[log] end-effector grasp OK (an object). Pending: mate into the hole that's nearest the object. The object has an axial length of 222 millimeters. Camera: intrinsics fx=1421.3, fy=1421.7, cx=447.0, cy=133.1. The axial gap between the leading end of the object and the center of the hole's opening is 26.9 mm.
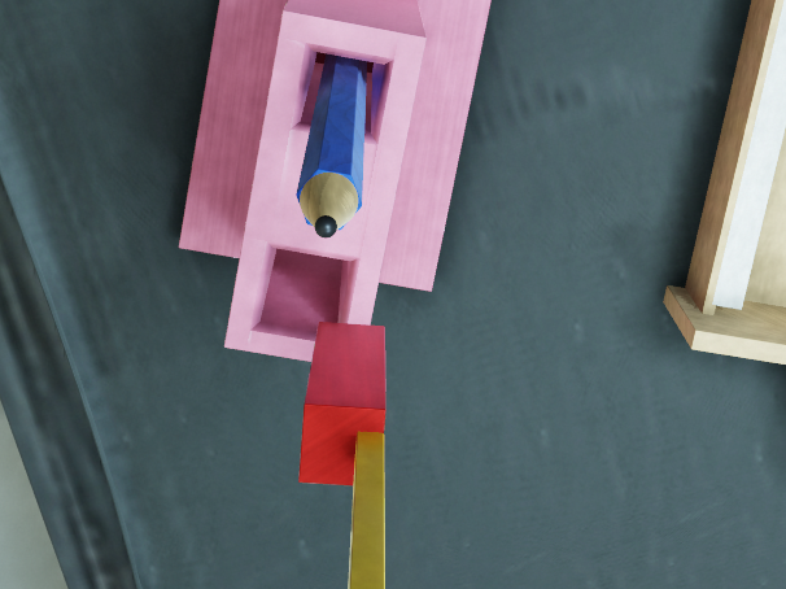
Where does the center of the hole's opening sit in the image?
(304, 294)
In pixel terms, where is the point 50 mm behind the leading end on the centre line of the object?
(343, 428)
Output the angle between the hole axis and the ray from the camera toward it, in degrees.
18.9°
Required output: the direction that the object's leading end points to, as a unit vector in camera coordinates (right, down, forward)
[-0.05, -0.12, 0.99]
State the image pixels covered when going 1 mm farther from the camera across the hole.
3.9
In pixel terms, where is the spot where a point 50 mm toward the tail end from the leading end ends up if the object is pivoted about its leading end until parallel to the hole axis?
(344, 452)
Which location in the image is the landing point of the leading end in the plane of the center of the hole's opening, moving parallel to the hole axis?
(351, 315)
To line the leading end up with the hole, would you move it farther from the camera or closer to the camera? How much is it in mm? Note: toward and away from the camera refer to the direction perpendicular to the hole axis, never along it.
Closer, 4.4 mm
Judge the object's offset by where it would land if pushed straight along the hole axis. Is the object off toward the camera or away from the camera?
away from the camera
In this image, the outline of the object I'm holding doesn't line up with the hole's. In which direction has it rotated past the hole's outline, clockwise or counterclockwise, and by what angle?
Counterclockwise, 6.2°.
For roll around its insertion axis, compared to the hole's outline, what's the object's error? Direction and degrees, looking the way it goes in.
Counterclockwise 6.2°
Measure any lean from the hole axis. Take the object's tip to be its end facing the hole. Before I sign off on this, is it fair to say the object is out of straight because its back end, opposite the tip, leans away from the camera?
No
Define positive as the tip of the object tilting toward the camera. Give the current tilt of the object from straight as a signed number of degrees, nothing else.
-5.4
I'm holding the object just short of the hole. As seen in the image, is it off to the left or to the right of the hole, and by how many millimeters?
To the right, 11.7 mm
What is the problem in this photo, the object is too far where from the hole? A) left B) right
B
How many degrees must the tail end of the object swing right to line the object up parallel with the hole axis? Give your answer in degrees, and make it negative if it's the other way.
0.8
